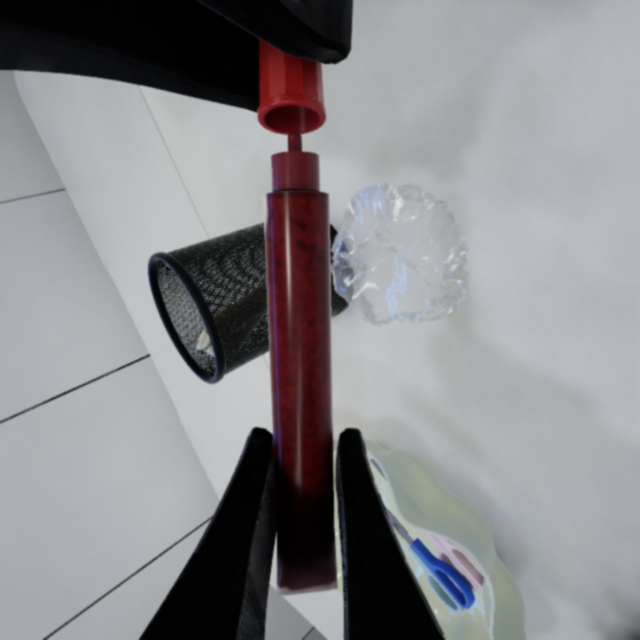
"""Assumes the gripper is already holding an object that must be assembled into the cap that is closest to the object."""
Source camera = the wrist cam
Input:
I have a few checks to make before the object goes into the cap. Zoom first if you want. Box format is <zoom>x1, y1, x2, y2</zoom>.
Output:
<zoom>160, 80, 380, 300</zoom>
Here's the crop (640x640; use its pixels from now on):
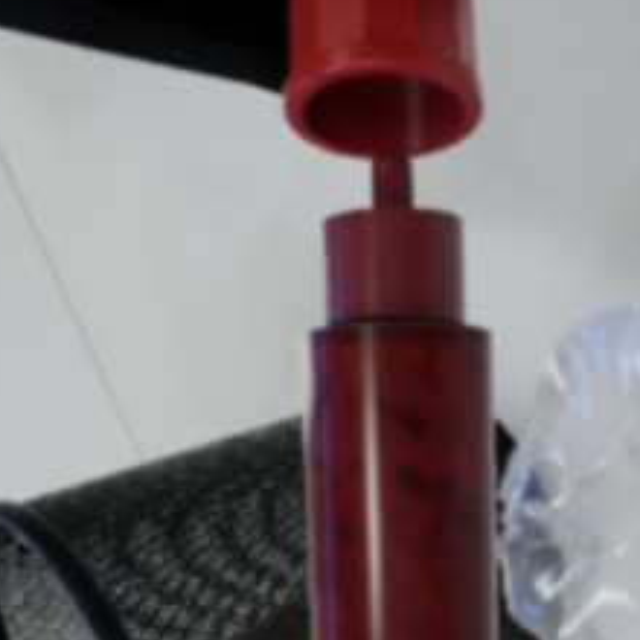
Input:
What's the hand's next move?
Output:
Tilt the object's rear end 10.2° nearer to the camera, pivoting on its leading end. Then guide it straight in.
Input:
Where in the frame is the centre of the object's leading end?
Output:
(391, 147)
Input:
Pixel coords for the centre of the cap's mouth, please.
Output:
(384, 116)
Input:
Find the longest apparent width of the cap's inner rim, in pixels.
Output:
162
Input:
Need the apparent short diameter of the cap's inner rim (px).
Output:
80
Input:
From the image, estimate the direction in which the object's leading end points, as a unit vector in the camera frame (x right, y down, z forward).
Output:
[-0.02, -0.99, -0.17]
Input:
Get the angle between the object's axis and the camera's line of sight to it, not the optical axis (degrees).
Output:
75.1
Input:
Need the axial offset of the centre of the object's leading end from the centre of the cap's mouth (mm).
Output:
2.3
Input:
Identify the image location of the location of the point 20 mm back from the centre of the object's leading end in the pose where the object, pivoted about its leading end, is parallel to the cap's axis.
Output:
(401, 420)
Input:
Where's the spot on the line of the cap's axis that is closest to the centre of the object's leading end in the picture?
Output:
(385, 147)
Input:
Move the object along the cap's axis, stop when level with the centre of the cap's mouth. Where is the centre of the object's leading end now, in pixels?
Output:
(390, 116)
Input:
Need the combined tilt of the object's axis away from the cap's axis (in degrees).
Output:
10.2
